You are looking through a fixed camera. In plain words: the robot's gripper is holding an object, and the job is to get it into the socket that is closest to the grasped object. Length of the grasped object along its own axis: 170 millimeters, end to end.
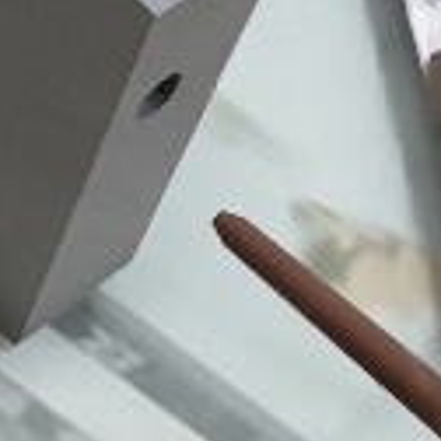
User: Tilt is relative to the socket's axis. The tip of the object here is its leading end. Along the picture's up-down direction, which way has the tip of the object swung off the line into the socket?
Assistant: Downward
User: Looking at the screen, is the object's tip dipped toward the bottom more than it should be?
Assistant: Yes
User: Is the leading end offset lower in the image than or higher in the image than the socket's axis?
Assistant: Lower
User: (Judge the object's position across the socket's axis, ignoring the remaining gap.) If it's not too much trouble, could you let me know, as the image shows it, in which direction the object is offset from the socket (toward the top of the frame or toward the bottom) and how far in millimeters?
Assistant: Toward the bottom of the frame, 4.2 mm
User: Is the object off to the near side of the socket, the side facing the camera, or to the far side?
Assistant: near
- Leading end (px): (217, 217)
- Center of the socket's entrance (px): (158, 97)
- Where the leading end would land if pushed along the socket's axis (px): (117, 122)
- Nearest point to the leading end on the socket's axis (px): (255, 189)
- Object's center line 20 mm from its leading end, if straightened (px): (380, 372)
